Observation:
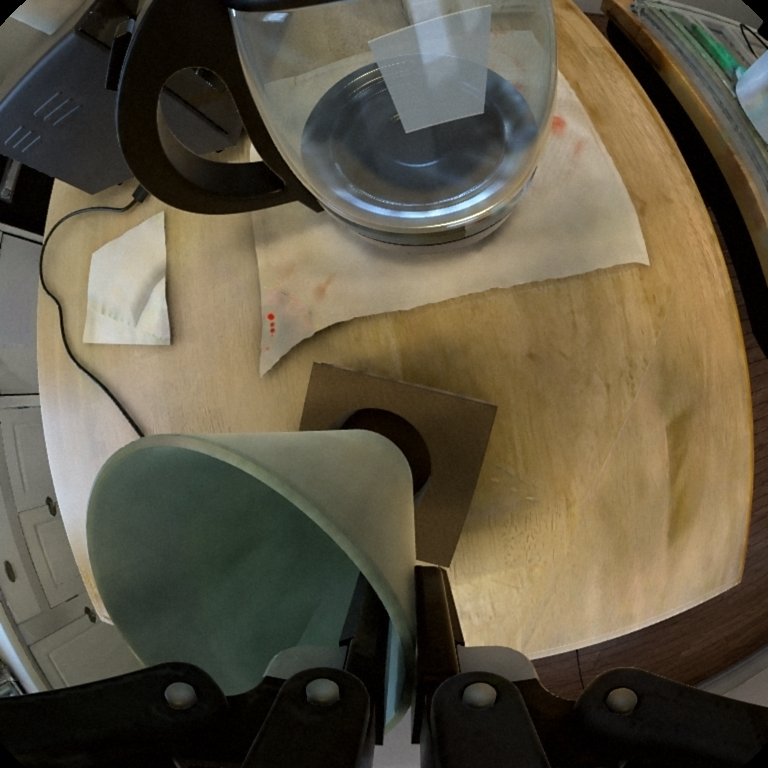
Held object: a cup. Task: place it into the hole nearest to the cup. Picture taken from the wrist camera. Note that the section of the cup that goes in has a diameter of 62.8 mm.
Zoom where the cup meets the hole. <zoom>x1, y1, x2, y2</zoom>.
<zoom>190, 310, 540, 660</zoom>
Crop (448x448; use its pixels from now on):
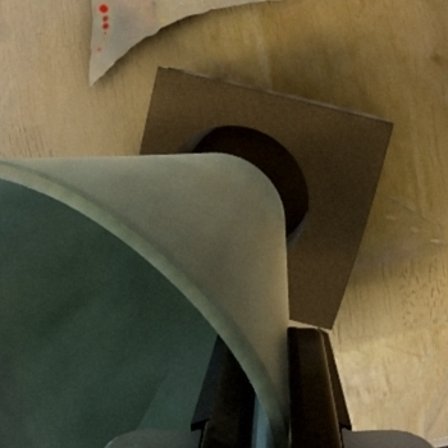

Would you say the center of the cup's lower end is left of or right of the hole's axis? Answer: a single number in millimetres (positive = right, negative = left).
-2

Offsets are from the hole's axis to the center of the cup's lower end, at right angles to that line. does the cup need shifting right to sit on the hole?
yes

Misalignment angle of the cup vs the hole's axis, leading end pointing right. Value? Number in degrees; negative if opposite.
0

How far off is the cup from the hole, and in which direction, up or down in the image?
3 mm down

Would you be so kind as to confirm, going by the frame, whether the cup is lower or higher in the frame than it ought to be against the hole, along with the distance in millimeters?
Lower, 3 mm

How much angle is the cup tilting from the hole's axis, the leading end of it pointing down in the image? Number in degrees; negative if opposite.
-1

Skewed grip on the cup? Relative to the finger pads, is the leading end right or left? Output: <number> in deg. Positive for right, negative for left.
8

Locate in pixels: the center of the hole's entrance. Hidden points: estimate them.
(232, 200)

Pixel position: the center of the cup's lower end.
(218, 218)

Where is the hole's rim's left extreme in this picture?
(161, 196)

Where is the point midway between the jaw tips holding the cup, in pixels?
(272, 369)

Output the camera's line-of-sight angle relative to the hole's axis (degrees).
18

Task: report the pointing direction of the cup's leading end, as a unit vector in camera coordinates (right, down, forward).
[0.19, -0.02, 0.98]

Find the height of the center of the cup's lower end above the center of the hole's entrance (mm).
19
